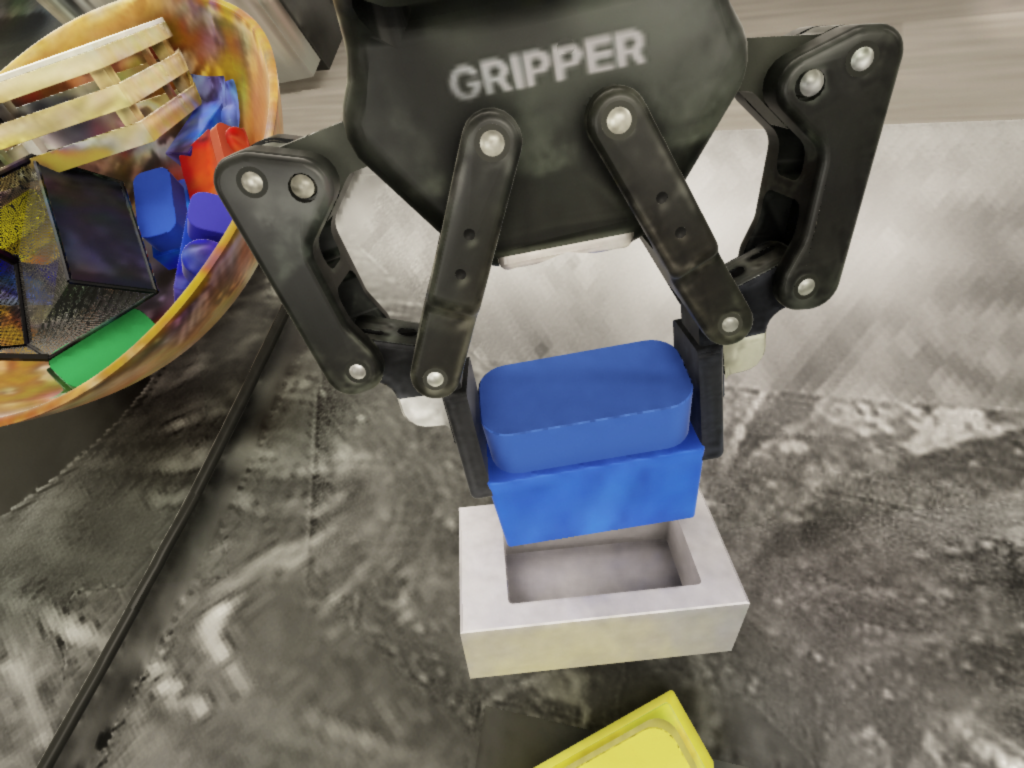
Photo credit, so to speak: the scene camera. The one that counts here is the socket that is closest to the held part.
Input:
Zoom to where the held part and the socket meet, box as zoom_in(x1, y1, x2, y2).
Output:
zoom_in(410, 260, 850, 700)
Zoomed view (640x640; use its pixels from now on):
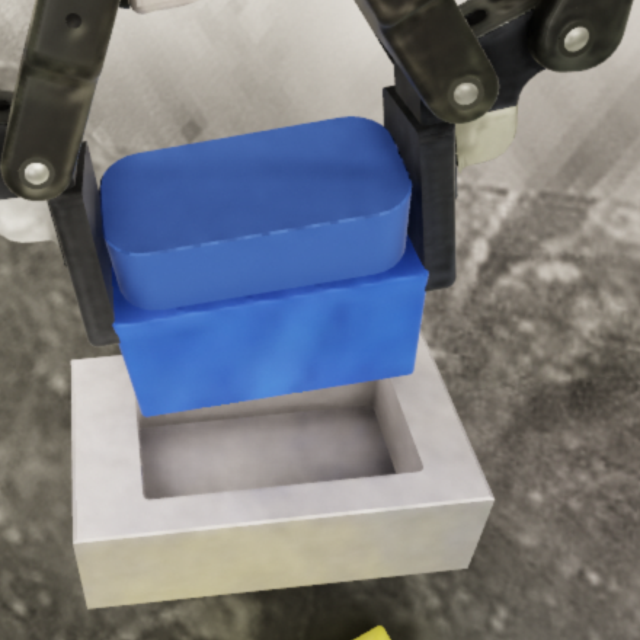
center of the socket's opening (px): (270, 423)
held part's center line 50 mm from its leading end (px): (251, 201)
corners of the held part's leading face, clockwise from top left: (131, 306), (376, 265), (415, 374), (141, 418)
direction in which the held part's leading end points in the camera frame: [0.15, 0.68, 0.72]
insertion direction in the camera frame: [0.05, 0.77, 0.63]
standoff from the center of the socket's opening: 18.7 mm
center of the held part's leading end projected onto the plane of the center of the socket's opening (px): (262, 386)
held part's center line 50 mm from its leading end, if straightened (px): (273, 177)
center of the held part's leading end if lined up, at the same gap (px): (273, 375)
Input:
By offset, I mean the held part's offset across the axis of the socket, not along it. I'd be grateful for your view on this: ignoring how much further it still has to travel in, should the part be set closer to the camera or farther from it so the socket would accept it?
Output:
closer
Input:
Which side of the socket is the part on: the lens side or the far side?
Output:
the far side
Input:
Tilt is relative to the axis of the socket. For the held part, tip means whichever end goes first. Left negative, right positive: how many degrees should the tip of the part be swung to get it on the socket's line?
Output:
-5°
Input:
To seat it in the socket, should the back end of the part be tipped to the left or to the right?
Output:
right
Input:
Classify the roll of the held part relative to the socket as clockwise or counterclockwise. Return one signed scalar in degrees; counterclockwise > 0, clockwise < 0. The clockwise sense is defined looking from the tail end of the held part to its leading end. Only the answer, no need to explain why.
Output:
0
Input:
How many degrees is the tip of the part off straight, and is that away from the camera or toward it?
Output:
8°, away from the camera
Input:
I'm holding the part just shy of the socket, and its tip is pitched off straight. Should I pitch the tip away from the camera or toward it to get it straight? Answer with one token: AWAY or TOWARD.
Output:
TOWARD
